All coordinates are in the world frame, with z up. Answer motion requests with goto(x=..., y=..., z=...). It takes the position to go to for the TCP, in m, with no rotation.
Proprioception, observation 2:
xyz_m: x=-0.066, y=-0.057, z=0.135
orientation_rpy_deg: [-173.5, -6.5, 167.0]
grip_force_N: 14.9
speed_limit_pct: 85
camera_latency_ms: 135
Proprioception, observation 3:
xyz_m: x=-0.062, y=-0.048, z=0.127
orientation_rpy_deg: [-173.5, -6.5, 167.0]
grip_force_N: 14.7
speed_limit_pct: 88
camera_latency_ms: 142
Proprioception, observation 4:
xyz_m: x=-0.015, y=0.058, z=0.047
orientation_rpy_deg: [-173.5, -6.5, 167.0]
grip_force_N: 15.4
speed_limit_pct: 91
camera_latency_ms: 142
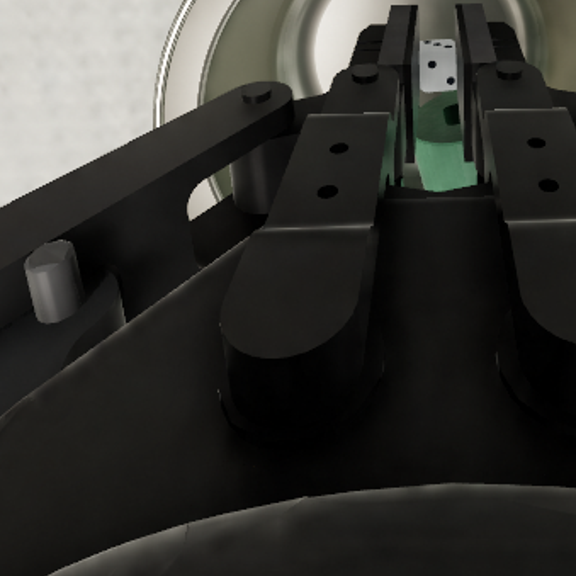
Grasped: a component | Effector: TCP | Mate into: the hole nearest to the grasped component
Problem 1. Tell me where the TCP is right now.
x=-0.015, y=0.058, z=0.047
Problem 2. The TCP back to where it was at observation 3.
goto(x=-0.062, y=-0.048, z=0.127)
